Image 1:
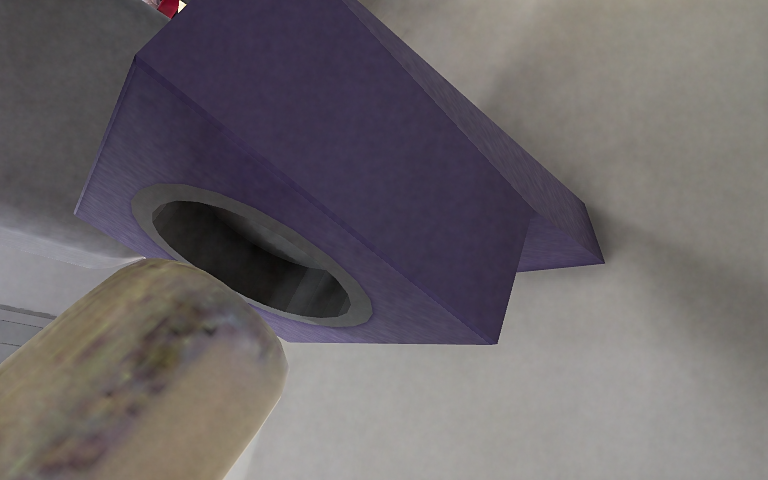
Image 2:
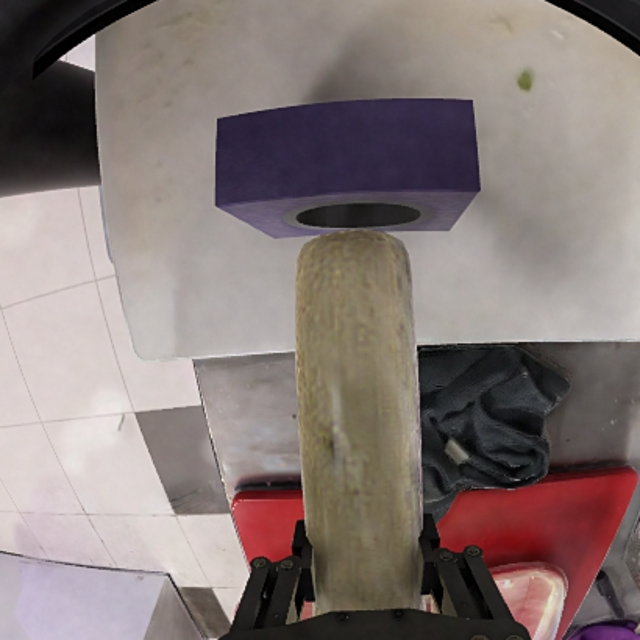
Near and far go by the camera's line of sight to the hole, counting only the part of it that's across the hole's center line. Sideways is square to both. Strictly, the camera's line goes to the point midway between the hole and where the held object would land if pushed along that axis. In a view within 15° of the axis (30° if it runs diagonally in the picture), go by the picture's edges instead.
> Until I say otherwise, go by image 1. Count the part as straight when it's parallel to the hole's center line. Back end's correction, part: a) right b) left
a
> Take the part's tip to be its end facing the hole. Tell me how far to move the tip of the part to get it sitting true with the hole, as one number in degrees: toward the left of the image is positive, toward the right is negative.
11.6°
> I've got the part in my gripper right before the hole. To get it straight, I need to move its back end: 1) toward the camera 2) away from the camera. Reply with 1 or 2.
2
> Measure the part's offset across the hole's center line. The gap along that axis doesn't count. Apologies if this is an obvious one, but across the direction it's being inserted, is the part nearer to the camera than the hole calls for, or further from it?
further
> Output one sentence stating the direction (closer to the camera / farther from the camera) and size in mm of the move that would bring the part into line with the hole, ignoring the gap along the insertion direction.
Move it 2.6 mm closer to the camera.
